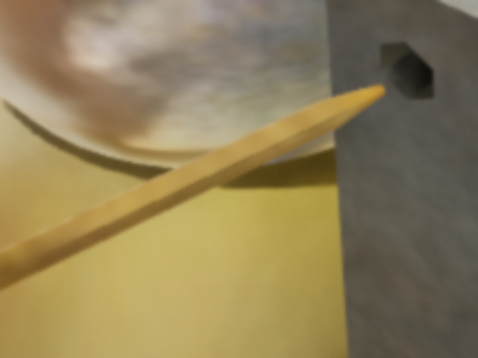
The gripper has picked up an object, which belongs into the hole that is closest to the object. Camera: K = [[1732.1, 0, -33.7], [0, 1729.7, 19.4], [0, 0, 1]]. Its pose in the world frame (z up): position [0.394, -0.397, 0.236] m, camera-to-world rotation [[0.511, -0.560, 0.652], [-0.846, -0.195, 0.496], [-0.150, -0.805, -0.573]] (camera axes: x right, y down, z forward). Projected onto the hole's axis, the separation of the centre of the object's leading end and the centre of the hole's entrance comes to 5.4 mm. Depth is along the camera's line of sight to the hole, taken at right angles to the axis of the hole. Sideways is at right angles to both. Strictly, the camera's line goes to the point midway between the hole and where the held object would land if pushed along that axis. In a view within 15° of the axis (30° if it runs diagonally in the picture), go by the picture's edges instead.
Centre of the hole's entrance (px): [406, 71]
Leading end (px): [380, 89]
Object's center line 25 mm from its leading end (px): [228, 161]
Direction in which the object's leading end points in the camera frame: [0.83, -0.32, 0.45]
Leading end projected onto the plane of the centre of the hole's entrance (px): [409, 69]
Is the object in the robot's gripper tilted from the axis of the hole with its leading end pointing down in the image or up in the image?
Down
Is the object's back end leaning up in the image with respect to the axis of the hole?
Yes
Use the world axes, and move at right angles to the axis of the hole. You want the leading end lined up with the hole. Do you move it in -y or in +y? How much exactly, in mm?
1 mm +y
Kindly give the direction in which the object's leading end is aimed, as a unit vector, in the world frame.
[0.90, -0.42, -0.12]
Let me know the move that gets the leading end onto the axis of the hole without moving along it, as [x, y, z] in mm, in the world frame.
[0.2, 0.5, -0.5]
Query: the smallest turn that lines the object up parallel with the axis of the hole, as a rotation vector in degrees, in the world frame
[-3, -7, 4]
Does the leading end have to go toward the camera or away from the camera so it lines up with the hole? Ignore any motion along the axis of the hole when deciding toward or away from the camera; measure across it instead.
Away
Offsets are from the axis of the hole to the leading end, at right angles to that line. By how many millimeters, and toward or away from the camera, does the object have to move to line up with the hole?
1 mm away from the camera.
